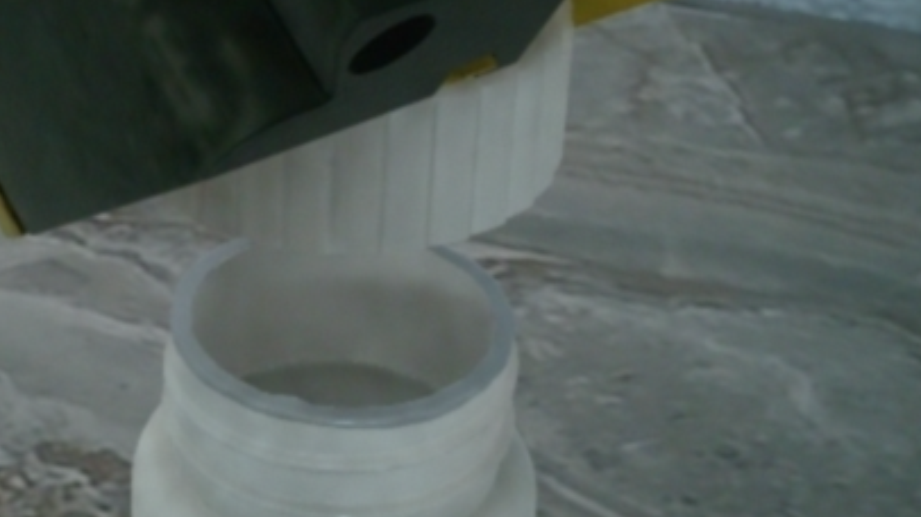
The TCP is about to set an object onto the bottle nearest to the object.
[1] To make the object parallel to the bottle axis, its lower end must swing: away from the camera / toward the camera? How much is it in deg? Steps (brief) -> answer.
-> If it were straight, the object would be seen about 60° from end-on
It's seen about 59° from end-on
Its tail end leans 60 - 59 = 1° toward the camera, so its lower end points away from the camera
So: Toward, 1°
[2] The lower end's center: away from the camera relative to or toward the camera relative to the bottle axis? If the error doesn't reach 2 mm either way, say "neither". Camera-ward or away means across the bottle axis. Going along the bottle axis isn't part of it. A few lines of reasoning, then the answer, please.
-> Lower end at (341, 133), bottle at (341, 312)
Gap along the axis ≈ 23.3 mm
Pushed straight on, it lands at (331, 331)
Its miss has a component of 19.3 px toward the camera
Scale that way ≈ 5.72 px/mm
Offset = 19.3 / 5.72 = 3.4 mm
So: Toward
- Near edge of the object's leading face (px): (334, 255)
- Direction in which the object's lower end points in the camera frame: [0.01, 0.84, 0.54]
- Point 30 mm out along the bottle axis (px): (355, 55)
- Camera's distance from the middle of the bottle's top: 21.6 cm
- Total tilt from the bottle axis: 1°
